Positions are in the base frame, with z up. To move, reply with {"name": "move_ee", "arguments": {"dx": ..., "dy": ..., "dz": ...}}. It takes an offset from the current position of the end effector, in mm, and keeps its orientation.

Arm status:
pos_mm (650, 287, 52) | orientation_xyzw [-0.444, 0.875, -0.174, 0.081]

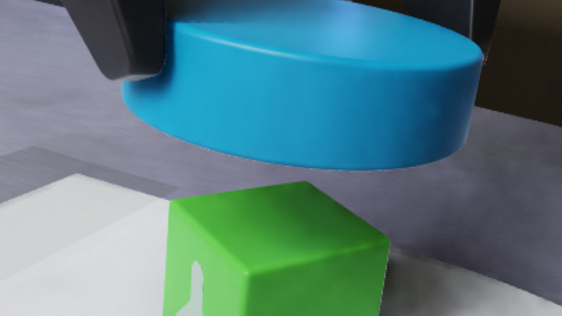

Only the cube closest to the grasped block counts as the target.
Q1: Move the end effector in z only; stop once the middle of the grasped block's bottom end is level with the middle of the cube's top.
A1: {"name": "move_ee", "arguments": {"dx": 0, "dy": 0, "dz": -20}}
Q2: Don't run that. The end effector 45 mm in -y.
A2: {"name": "move_ee", "arguments": {"dx": 0, "dy": -45, "dz": 0}}
